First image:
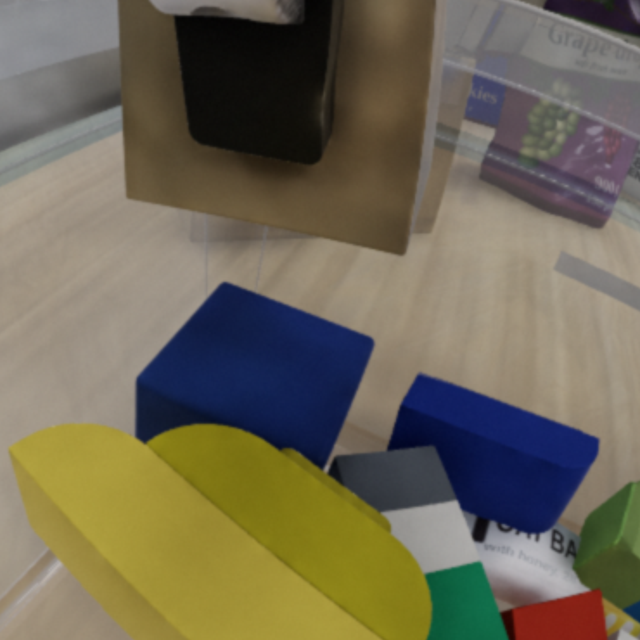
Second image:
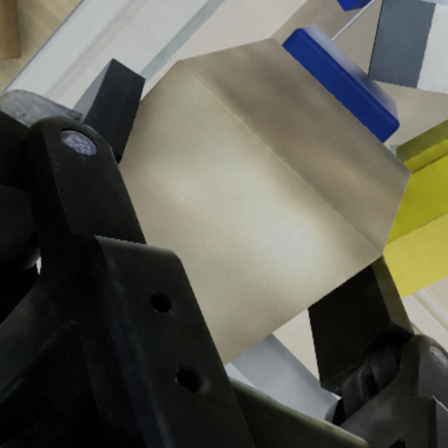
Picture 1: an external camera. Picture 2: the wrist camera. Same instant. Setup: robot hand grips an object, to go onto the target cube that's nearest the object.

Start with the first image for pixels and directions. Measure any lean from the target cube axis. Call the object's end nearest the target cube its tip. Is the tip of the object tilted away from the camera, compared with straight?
No
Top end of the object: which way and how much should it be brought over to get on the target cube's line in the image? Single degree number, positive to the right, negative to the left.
8°
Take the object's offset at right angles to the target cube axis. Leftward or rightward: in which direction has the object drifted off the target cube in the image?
Leftward
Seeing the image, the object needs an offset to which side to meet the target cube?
The right
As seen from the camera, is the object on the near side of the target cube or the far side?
far
